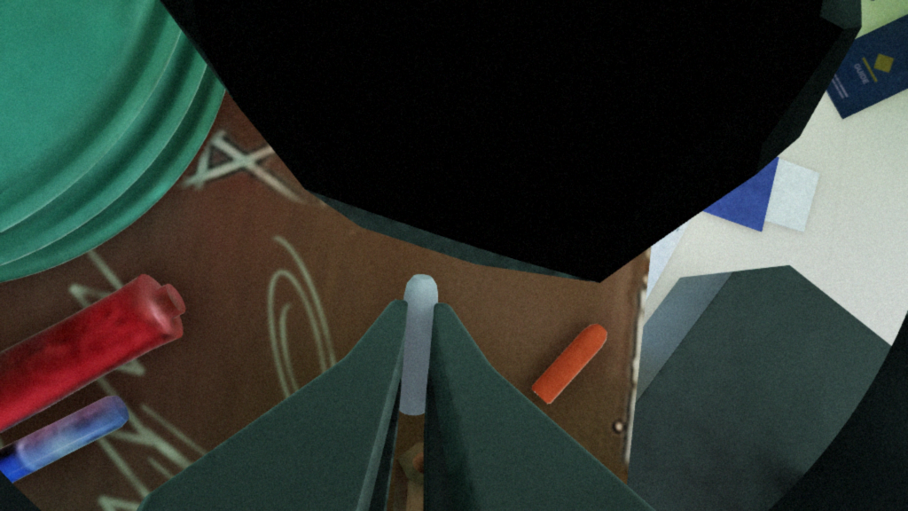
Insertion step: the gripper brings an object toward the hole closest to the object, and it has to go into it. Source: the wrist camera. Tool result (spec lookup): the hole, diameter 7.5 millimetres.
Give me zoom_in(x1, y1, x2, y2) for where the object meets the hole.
zoom_in(280, 251, 540, 511)
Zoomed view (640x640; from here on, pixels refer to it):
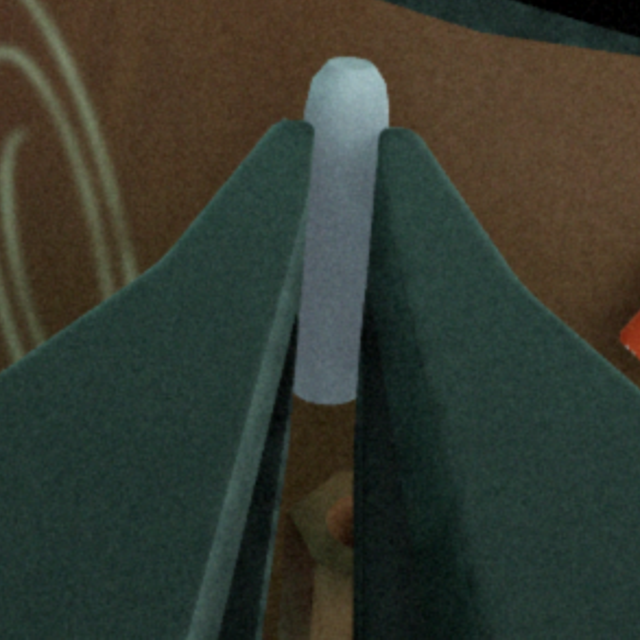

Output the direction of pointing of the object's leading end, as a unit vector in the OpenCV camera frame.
[-0.08, 0.97, 0.24]

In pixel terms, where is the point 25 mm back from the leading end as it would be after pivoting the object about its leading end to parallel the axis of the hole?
x=346, y=114

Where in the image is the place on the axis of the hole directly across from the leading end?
x=380, y=436

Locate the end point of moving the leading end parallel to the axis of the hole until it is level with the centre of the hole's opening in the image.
x=319, y=471

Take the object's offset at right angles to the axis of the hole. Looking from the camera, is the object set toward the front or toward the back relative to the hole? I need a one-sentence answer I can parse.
It is set toward the back.

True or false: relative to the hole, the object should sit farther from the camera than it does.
False

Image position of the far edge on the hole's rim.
x=374, y=492

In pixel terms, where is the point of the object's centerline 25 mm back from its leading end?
x=347, y=99

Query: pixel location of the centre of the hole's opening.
x=372, y=521

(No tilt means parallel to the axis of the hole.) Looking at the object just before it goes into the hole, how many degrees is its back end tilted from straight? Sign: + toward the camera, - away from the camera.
-7°

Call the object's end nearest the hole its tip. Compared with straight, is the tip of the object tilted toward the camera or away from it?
The tip is tilted 7° toward the camera.

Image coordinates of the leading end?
x=325, y=388

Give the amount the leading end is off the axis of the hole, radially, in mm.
8 mm
